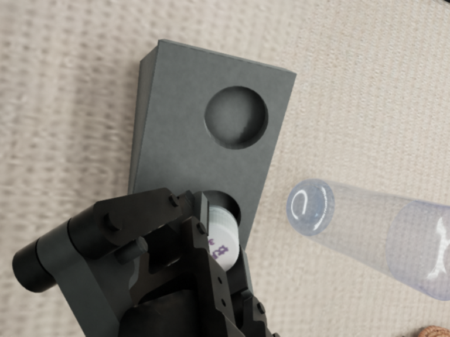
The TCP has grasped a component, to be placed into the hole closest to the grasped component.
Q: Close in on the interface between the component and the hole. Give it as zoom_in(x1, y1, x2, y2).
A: zoom_in(160, 150, 300, 290)
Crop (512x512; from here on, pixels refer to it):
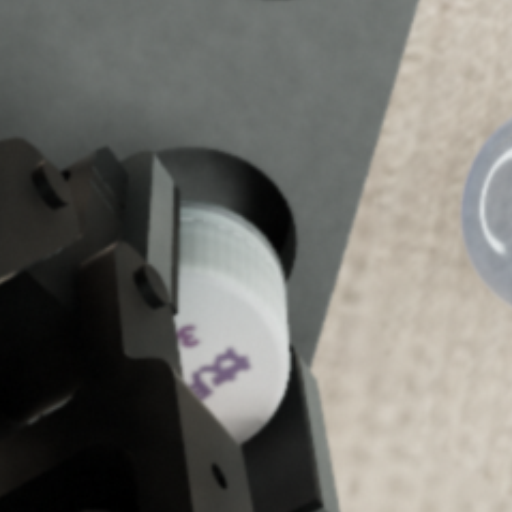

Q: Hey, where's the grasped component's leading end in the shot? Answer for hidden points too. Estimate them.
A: (177, 295)

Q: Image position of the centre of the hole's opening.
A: (188, 246)

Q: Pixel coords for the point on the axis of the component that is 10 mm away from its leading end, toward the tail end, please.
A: (177, 332)

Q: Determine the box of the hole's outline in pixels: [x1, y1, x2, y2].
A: [80, 147, 296, 340]

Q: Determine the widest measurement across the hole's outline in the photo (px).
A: 216

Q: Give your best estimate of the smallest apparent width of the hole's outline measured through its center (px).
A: 192

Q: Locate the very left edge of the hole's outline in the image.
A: (80, 250)

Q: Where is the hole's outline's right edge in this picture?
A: (297, 242)

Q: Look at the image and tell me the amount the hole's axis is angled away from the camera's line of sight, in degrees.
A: 28

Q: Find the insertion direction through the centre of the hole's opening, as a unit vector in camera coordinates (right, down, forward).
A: [-0.05, -0.34, 0.94]

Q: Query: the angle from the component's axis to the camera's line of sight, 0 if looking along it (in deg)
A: 30

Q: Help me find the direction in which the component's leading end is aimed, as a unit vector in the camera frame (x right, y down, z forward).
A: [-0.04, -0.35, 0.94]

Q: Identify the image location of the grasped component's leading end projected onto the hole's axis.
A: (191, 315)

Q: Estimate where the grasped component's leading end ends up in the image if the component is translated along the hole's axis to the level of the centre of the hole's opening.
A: (176, 227)

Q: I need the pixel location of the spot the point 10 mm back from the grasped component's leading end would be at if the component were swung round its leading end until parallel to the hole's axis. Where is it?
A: (178, 332)

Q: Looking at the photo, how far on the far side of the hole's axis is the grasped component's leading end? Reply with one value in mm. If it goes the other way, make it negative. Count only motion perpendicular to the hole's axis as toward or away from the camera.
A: -3.4

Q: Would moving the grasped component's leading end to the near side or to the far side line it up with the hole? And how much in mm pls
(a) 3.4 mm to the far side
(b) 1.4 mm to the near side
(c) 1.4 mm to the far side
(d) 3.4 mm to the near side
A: a

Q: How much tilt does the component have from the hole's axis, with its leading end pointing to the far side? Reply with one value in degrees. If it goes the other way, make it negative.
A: 0

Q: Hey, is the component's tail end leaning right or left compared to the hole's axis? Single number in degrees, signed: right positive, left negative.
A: -1

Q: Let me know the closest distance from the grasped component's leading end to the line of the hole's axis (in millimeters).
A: 3.9

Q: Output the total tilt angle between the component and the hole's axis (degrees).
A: 1
